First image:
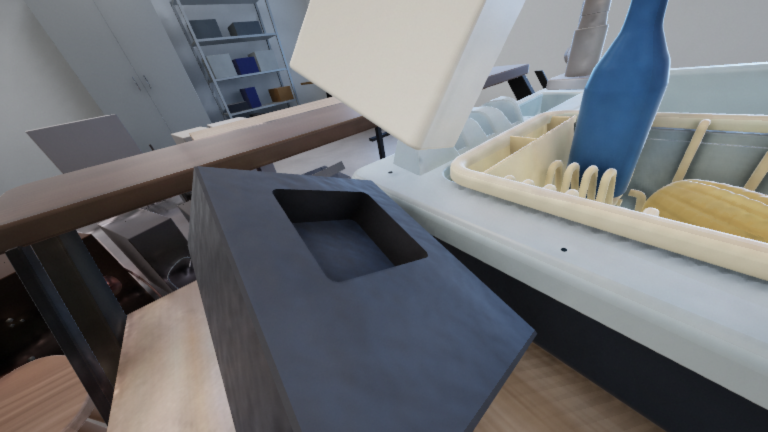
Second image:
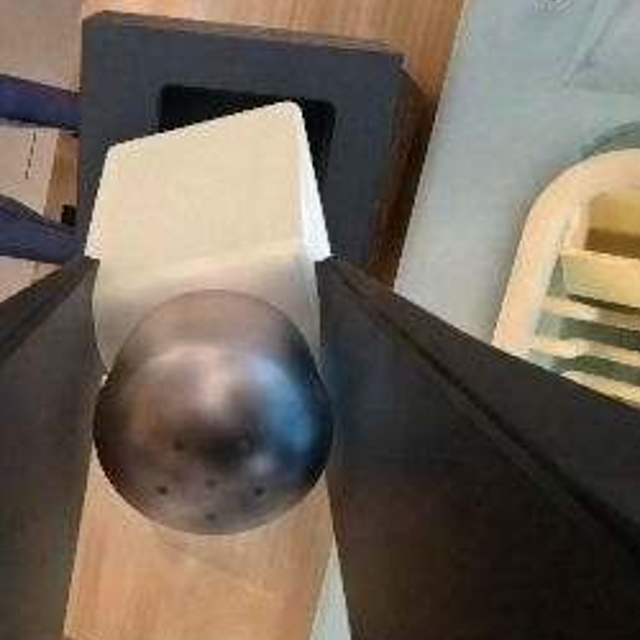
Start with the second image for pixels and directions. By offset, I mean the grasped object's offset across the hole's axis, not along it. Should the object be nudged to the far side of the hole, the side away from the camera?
Yes
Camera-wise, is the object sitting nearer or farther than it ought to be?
nearer
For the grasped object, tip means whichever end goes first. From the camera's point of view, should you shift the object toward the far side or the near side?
The far side
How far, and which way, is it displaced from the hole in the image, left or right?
2.9 mm left
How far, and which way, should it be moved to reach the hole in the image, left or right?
2.9 mm right
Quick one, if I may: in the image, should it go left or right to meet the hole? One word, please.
right
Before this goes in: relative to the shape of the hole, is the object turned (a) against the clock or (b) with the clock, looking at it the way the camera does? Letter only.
a
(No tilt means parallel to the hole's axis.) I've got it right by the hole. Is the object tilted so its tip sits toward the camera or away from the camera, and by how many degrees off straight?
Tip toward the camera, 1.9°
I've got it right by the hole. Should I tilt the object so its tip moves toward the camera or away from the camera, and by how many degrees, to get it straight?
Tip away from the camera, 1.9°
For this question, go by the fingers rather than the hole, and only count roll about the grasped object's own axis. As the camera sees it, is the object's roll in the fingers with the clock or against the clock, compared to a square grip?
against the clock
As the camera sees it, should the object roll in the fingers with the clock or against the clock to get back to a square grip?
with the clock
